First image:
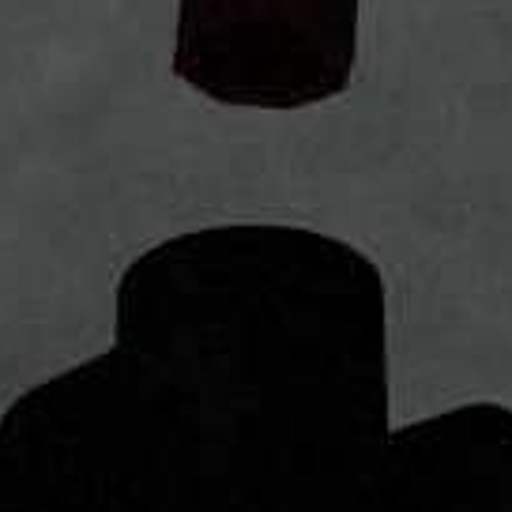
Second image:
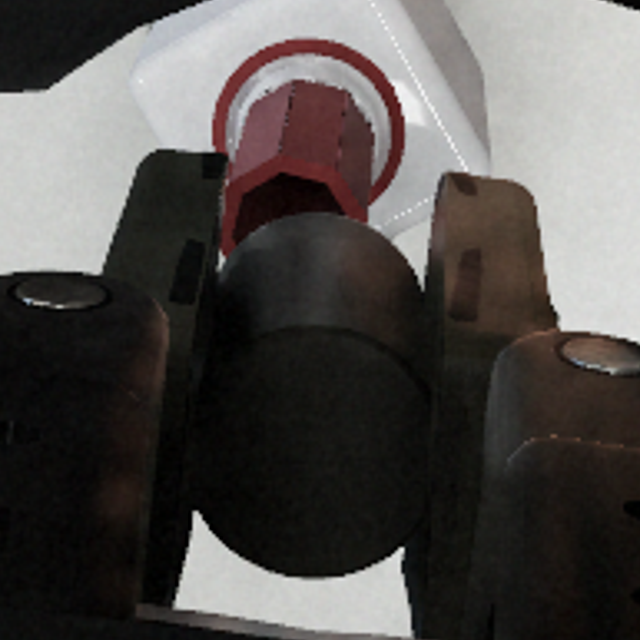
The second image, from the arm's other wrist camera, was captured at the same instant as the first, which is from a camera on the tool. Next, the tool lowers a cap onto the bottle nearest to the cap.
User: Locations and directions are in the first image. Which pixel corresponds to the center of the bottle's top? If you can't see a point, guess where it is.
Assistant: (263, 61)

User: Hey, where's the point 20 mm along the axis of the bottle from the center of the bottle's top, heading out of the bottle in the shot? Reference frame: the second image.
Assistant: (277, 305)

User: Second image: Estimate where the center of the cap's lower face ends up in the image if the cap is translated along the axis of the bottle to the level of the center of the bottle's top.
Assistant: (324, 265)

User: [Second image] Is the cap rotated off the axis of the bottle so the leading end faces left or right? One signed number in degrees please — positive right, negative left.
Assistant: -1

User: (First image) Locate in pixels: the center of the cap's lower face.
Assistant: (251, 289)

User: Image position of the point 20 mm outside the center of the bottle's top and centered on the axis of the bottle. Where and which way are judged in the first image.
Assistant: (237, 353)

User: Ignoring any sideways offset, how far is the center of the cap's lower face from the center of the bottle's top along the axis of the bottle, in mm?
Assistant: 14.1 mm

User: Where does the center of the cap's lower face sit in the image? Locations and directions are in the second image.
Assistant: (316, 319)

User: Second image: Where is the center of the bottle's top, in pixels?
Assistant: (291, 229)

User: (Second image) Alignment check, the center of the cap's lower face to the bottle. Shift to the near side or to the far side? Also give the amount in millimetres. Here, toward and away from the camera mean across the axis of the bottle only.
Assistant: 2.6 mm to the near side

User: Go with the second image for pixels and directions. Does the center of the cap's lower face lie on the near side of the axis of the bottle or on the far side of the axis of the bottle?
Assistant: far side

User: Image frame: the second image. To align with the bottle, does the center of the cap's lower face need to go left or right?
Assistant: left

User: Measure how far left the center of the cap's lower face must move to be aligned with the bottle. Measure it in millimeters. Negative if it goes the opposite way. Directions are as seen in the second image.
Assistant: 3.1

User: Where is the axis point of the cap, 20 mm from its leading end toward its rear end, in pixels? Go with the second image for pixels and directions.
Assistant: (315, 391)

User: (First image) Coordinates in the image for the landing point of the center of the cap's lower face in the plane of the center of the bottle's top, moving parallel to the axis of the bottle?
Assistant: (267, 93)

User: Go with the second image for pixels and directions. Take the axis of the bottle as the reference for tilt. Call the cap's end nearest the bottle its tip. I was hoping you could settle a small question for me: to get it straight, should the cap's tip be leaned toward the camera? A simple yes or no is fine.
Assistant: Yes
